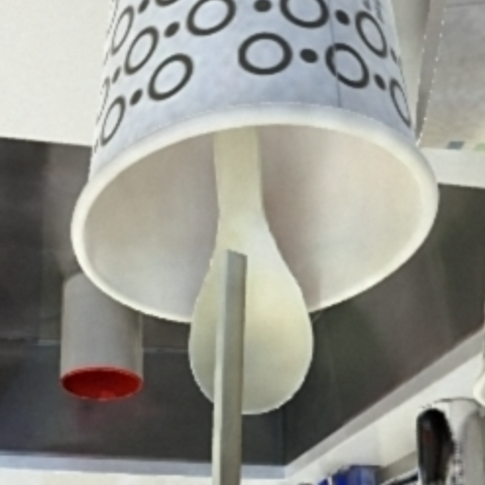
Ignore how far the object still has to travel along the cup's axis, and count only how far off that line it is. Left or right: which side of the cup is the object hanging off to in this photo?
left
